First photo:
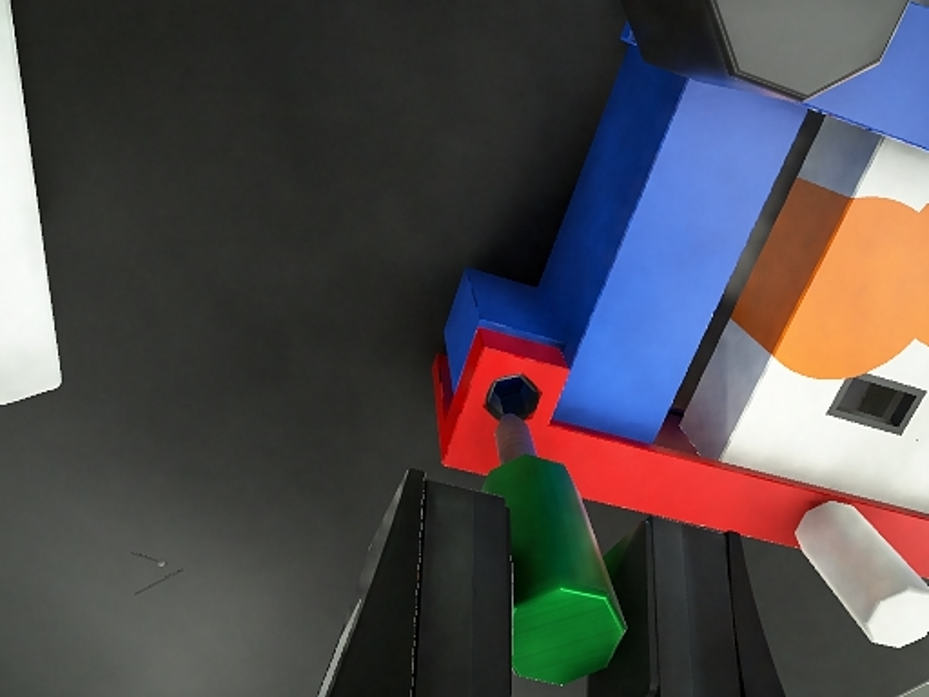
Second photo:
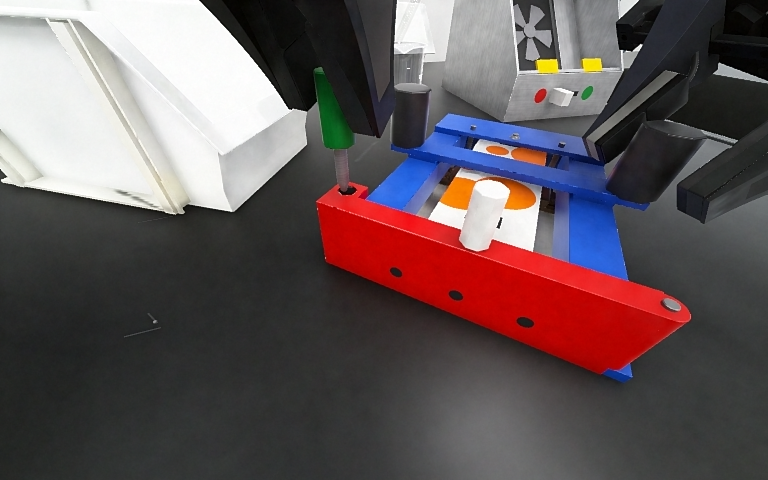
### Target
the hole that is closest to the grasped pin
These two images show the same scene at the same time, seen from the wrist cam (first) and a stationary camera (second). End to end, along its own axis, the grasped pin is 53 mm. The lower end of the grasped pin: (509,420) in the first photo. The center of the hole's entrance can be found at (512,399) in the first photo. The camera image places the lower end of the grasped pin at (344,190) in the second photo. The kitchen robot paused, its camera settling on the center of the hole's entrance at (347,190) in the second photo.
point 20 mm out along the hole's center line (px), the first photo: (530,458)
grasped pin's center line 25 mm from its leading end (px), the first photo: (528,500)
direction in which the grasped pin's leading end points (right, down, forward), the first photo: [-0.06, -0.38, 0.92]
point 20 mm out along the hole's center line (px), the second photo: (344,153)
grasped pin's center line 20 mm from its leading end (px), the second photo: (340,152)
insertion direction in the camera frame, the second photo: [-0.03, 0.74, 0.67]
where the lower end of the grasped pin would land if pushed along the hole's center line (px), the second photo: (344,193)
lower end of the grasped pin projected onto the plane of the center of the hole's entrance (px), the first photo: (507,415)
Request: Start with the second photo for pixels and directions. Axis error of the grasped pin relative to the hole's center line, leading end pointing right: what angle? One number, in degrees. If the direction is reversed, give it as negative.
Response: 1
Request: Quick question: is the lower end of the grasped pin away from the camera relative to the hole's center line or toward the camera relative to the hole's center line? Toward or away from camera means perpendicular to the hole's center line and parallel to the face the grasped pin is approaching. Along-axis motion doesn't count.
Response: toward
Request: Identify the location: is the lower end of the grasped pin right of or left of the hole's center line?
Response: left
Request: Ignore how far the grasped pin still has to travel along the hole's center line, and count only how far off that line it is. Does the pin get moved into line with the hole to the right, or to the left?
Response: right
